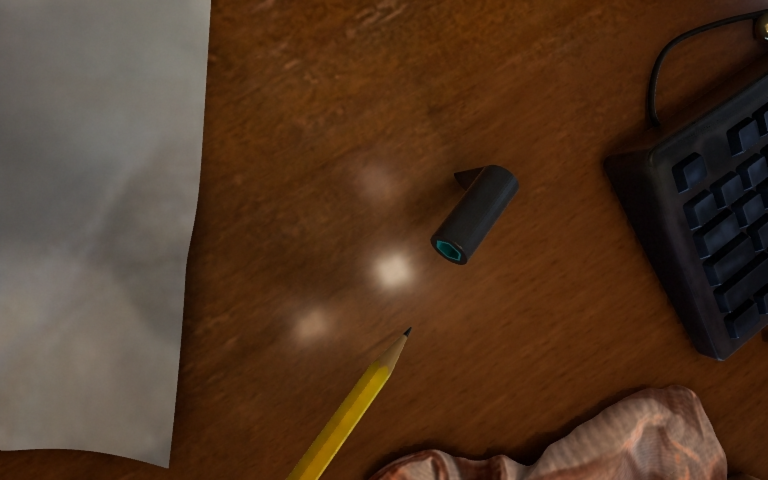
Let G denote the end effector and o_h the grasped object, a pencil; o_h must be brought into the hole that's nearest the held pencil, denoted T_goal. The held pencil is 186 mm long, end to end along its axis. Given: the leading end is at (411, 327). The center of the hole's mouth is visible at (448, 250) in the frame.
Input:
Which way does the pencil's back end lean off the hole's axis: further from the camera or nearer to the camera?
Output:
Nearer
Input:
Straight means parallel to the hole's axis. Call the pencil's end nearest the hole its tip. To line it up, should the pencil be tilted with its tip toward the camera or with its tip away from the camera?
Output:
Tilt it 10° with its tip toward the camera.
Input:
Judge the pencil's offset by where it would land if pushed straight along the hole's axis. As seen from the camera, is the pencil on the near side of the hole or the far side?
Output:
near
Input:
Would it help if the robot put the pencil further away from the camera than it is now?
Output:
Yes
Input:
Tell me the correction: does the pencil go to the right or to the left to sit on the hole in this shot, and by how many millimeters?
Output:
To the left, 5.6 millimeters
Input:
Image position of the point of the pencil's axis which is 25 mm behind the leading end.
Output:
(370, 384)
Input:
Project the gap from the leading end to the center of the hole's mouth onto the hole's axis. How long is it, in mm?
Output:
34.4 mm
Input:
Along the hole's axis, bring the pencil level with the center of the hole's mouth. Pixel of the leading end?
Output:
(462, 256)
